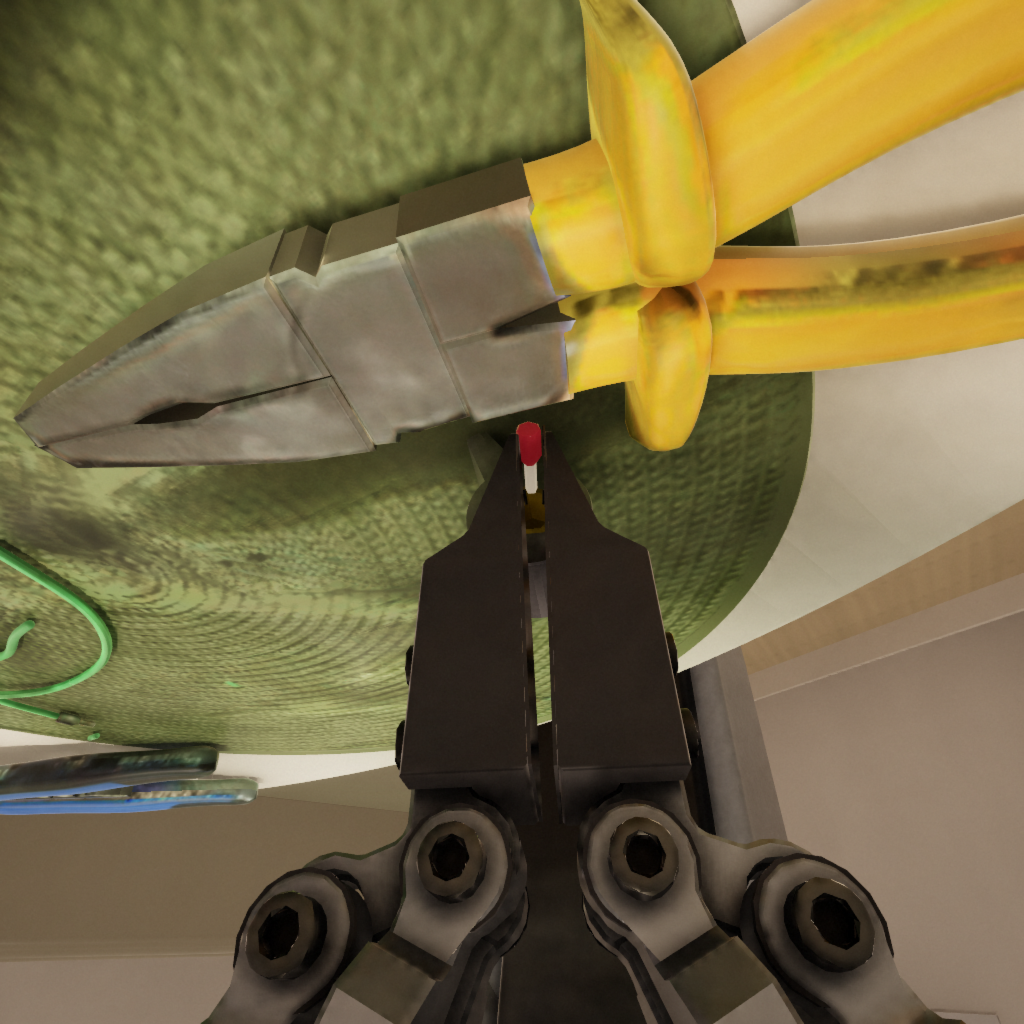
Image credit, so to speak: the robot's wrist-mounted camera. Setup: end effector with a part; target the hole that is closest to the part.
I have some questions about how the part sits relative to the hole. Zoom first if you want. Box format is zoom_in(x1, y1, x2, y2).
zoom_in(460, 420, 620, 580)
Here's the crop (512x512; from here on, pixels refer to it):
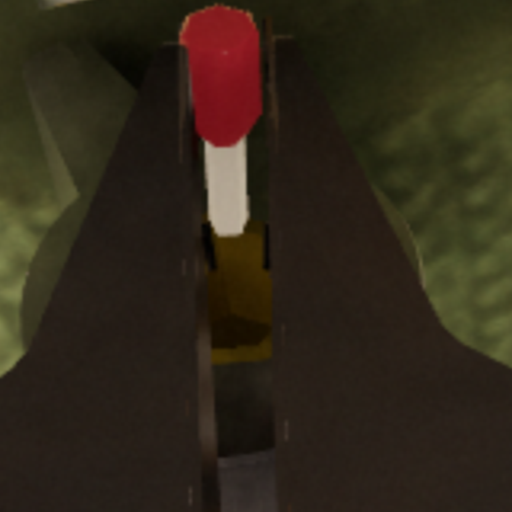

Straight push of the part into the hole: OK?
Not yet. Tilt the part's tail end 4 deg to the left and 3 deg toward the viewer, pivoting on its leading end. Move the part 3.3 mm toward the viewer. Then push it straight in.

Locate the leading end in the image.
(227, 226)

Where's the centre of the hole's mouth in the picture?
(218, 287)

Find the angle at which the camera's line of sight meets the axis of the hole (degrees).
38 deg

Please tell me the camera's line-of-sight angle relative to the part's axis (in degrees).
43 deg

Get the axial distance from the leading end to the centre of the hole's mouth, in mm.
1.4 mm

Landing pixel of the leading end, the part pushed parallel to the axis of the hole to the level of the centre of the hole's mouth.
(230, 241)
